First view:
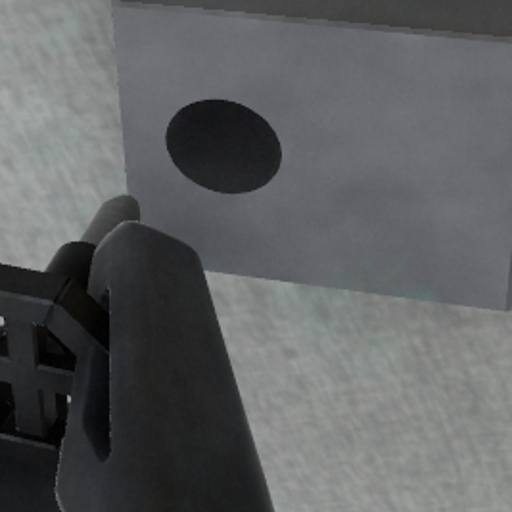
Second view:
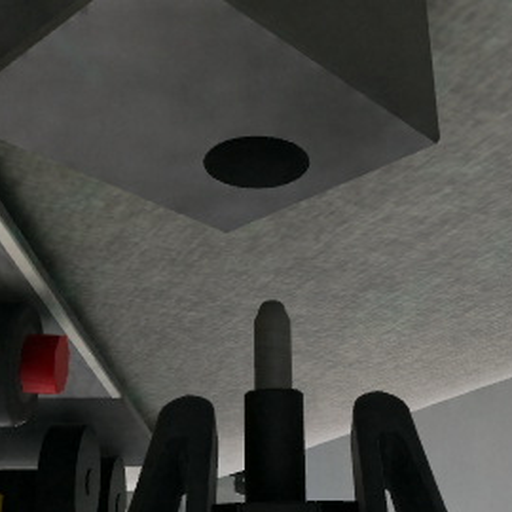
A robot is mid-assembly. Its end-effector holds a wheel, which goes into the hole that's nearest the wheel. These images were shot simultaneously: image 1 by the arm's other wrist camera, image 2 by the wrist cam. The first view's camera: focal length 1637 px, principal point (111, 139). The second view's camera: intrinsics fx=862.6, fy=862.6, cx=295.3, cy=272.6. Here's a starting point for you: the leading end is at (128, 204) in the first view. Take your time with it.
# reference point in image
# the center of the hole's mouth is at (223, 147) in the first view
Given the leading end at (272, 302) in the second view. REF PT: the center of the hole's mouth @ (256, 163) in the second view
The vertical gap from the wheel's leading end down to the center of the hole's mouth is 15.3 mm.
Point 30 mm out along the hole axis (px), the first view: (152, 339)
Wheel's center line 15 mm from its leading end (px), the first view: (73, 294)
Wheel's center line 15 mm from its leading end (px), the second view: (274, 426)
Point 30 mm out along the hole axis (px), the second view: (258, 407)
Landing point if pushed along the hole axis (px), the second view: (270, 190)
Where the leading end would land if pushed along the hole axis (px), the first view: (166, 114)

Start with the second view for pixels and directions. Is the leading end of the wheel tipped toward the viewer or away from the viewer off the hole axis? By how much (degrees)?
6° toward

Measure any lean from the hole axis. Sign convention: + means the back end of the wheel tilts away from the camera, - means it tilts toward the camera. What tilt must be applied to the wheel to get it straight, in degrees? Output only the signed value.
-6

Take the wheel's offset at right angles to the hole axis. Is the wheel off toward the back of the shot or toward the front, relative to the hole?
Toward the back

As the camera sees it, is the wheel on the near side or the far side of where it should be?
the far side
